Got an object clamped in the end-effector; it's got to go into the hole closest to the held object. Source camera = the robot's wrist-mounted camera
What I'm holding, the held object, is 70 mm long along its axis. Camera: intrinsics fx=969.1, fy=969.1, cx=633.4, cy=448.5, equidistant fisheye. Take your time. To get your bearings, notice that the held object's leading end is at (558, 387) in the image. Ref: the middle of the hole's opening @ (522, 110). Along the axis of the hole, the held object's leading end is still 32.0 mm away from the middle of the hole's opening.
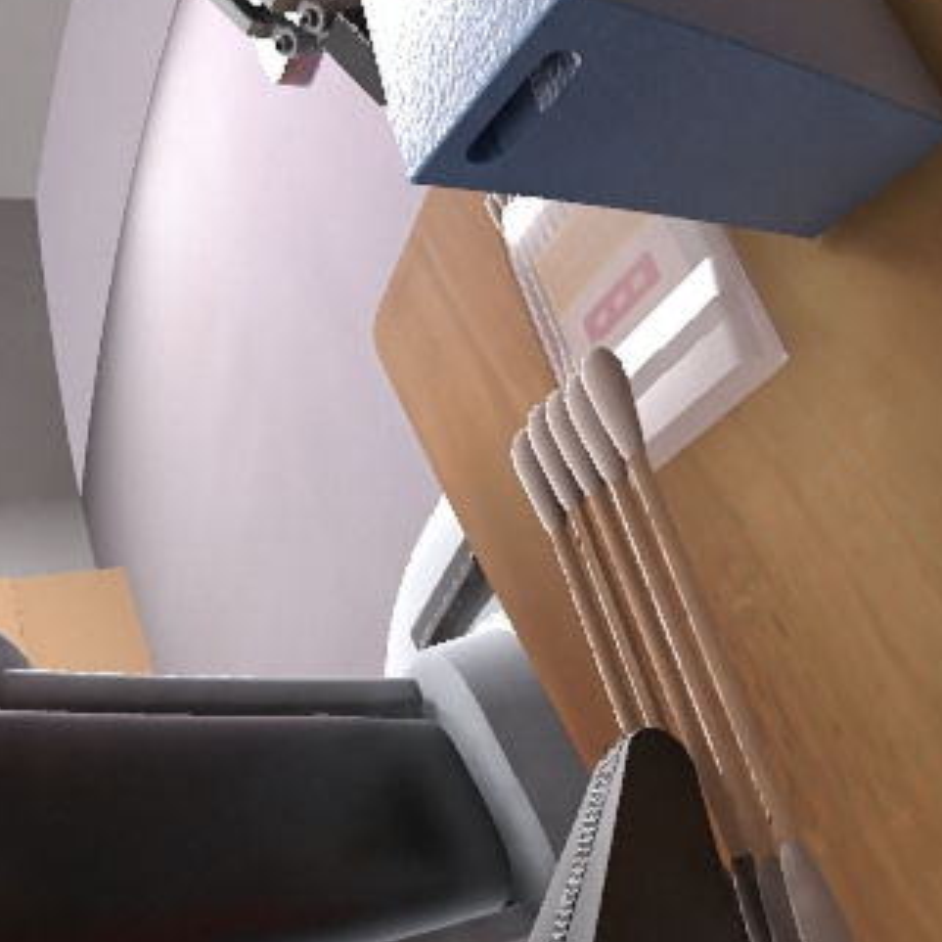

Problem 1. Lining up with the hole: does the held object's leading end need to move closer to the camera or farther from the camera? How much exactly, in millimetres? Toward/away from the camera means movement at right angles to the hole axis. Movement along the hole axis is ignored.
closer, 9 mm
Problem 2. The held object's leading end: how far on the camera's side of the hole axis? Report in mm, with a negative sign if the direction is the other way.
-9
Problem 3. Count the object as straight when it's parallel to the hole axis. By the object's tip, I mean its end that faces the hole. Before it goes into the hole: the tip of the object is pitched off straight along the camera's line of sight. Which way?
Away from the lens
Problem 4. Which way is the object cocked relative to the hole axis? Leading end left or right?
left
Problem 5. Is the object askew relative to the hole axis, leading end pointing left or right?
left
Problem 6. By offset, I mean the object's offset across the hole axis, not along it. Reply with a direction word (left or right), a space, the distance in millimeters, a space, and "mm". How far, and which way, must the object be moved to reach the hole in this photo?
right 6 mm
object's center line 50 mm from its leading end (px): (718, 805)
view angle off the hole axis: 54°
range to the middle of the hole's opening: 11.9 cm
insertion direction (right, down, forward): [-0.32, -0.91, 0.26]
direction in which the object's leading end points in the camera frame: [-0.35, -0.87, 0.36]
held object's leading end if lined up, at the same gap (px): (603, 340)
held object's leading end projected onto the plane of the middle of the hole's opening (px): (487, 166)
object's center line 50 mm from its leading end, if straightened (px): (700, 808)
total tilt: 6°
